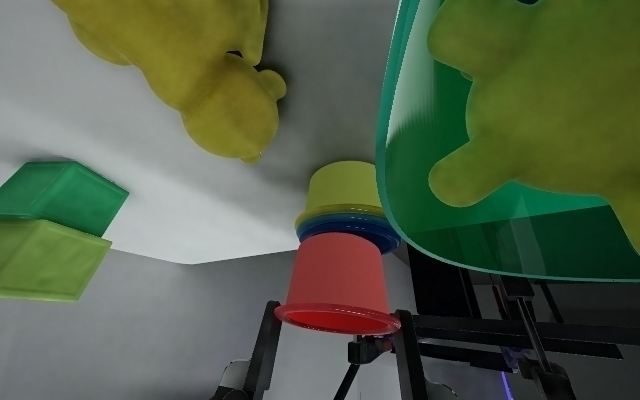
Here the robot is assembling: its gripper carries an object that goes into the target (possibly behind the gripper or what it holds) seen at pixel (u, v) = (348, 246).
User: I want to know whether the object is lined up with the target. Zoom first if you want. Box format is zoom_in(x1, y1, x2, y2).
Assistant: zoom_in(230, 170, 420, 360)
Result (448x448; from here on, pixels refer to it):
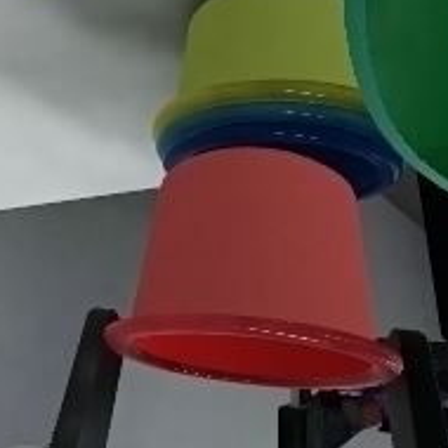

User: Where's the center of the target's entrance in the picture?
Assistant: (278, 180)

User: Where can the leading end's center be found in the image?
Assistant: (256, 192)

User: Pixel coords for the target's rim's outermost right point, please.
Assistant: (380, 184)

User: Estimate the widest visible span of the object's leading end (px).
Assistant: 186

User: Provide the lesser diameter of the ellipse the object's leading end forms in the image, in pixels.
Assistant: 84

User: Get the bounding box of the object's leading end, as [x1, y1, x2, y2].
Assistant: [165, 143, 351, 229]

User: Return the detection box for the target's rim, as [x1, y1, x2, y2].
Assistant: [180, 143, 381, 206]

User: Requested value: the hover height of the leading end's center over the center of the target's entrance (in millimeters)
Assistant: 7

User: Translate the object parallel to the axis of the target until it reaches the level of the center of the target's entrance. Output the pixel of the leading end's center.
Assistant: (256, 170)

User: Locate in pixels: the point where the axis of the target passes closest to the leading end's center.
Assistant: (278, 201)

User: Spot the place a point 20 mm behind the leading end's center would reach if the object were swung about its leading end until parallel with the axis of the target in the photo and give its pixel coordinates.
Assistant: (254, 265)

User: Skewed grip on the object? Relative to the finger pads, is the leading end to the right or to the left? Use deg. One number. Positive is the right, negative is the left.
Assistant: 0

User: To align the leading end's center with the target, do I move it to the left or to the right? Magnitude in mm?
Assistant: 7 mm right

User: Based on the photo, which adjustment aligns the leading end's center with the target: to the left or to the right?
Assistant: Right

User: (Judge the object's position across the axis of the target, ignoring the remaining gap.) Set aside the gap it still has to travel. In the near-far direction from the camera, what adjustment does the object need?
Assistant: Move it farther from the camera.

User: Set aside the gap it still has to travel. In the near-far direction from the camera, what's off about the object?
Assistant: It's too near the camera.

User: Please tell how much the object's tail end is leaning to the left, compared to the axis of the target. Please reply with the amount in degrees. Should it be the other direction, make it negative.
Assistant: 1

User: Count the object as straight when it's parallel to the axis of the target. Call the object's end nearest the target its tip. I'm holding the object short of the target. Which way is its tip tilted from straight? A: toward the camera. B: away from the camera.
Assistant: B
